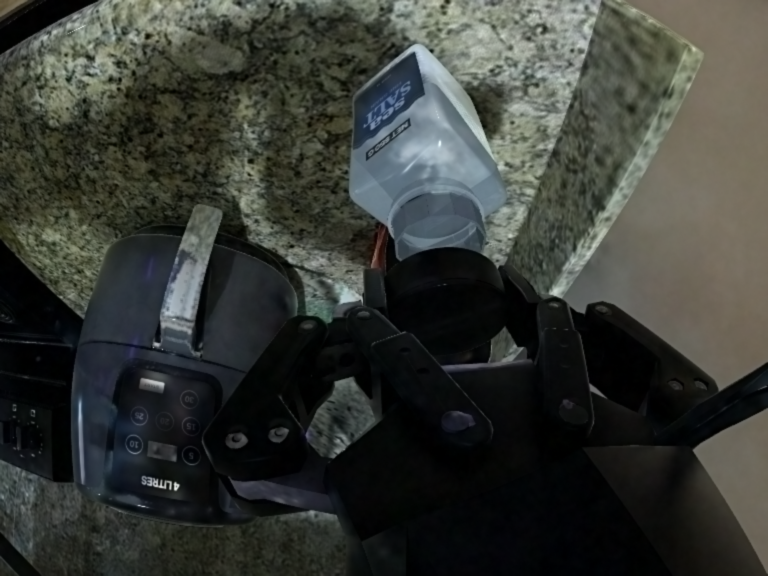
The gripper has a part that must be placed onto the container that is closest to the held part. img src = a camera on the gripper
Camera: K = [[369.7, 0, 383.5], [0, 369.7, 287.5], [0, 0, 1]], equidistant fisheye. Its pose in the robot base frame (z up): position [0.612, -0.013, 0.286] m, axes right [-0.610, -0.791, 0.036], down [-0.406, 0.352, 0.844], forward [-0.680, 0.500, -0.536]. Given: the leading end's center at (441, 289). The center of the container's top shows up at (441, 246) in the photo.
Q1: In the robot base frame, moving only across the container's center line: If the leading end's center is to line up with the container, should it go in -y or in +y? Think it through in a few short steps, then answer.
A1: Move right ≈ 3.0 mm, along [-0.43, -0.90, 0.00]
Move away from the camera ≈ 12.8 mm, along [-0.90, 0.43, 0.00]
y: 3.0 × -0.9 + 12.8 × 0.43 = 2.8 mm
Answer: +y
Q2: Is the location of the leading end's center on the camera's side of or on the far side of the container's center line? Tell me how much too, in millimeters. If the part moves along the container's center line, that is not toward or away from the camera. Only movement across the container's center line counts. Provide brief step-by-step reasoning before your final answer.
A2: Leading end at (441, 289), container at (441, 246)
Gap along the axis ≈ 34.1 mm
Pushed straight on, it lands at (432, 232)
Its miss has a component of 15.7 px towards the camera
Scale that way ≈ 1.23 px/mm
Offset = 15.7 / 1.23 = 12.8 mm
Answer: 12.8 mm to the camera's side
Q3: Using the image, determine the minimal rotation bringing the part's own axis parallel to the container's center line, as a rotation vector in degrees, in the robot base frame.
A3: [-4, -5, 0]
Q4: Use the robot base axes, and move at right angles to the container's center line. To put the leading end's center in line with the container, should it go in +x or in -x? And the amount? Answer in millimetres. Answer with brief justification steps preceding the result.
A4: Move right ≈ 3.0 mm, along [-0.43, -0.90, 0.00]
Move away from the camera ≈ 12.8 mm, along [-0.90, 0.43, 0.00]
x: 3.0 × -0.43 + 12.8 × -0.9 = -12.8 mm
Answer: 12.8 mm -x
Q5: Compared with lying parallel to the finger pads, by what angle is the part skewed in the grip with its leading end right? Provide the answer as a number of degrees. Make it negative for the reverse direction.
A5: 0
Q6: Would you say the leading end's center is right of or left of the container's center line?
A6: Left
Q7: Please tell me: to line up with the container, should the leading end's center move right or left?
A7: Right
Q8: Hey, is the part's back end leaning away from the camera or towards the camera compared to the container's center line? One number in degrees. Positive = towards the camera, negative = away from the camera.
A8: +6
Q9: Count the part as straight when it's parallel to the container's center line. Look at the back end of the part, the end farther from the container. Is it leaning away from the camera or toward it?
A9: Toward it
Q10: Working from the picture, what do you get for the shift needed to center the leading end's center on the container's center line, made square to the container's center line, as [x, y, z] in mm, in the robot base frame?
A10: [-12.9, 2.7, 0.0]
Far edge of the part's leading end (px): (446, 322)
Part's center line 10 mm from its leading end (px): (444, 308)
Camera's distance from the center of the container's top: 19.6 cm
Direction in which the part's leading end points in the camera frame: [-0.04, -0.78, 0.62]
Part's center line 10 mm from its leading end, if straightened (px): (443, 309)
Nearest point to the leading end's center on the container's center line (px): (449, 302)
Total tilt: 6°
